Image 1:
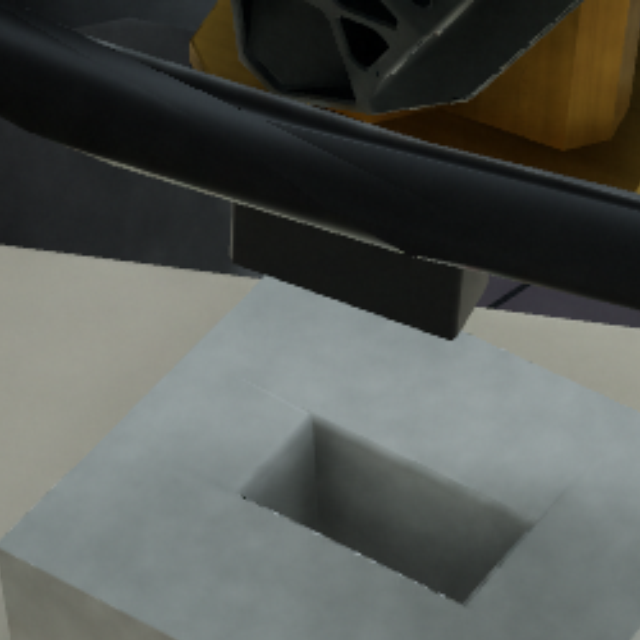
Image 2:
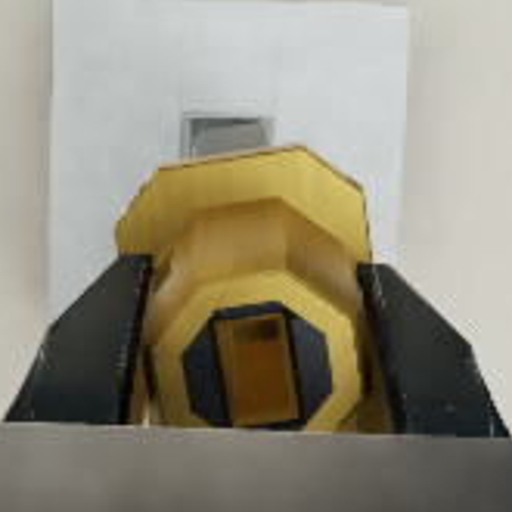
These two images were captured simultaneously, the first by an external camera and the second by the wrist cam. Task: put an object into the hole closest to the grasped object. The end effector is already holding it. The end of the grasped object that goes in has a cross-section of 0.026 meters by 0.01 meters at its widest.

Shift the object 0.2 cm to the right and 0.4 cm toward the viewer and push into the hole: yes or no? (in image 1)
No. Swing the object's back end 4 degrees to the left and 3 degrees away from the viewer, pivoting on its leading end. Roll it 11 degrees clockwise, as seen from its back end. Then make that move, and slide it straight in.

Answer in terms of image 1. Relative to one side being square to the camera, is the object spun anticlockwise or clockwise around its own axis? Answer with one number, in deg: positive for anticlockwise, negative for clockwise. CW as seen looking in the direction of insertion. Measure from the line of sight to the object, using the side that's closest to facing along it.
-21
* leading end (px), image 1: [358, 276]
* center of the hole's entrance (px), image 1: [385, 507]
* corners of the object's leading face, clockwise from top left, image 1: [265, 206], [490, 286], [453, 349], [225, 267]
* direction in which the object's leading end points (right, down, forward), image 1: [-0.08, 0.64, 0.77]
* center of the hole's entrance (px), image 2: [224, 209]
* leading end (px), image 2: [245, 217]
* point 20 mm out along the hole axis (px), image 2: [225, 231]
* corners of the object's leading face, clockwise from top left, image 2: [193, 130], [267, 119], [294, 301], [223, 312]
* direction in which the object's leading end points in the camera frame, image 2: [0.01, -0.28, 0.96]
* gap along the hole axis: 3.1 cm
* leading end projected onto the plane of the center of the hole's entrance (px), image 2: [241, 184]
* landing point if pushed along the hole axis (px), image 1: [368, 478]
